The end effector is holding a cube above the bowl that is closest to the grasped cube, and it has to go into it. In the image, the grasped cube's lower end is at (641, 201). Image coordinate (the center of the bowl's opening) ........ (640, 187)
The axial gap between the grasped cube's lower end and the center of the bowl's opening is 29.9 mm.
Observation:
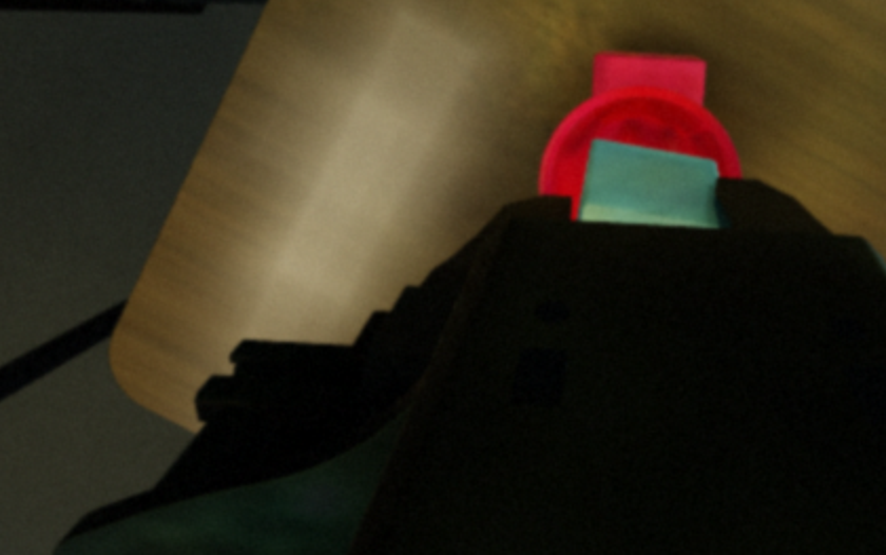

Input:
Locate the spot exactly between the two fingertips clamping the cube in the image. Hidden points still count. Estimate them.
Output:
(640, 247)
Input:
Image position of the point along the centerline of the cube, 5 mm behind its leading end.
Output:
(641, 216)
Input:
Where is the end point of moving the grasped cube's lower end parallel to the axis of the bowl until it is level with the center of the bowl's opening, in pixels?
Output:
(640, 169)
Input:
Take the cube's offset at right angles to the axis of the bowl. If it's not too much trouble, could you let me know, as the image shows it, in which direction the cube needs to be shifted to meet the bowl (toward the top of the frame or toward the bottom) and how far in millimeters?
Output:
Toward the bottom of the frame, 4.3 mm
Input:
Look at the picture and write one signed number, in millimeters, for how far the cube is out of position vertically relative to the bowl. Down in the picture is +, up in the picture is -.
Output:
-4.3 mm
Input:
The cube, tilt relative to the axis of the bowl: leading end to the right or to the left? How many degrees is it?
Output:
0°
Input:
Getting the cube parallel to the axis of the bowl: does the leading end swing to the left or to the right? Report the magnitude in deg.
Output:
0°
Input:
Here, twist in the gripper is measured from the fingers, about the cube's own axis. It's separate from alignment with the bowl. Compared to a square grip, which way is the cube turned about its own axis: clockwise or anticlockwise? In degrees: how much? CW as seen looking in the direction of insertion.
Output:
Clockwise, 8°
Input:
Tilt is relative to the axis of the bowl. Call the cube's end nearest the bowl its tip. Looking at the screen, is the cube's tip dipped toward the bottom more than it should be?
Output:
No
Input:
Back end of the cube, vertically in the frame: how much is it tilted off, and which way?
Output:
17°, down
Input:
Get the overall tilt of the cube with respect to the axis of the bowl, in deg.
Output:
17°
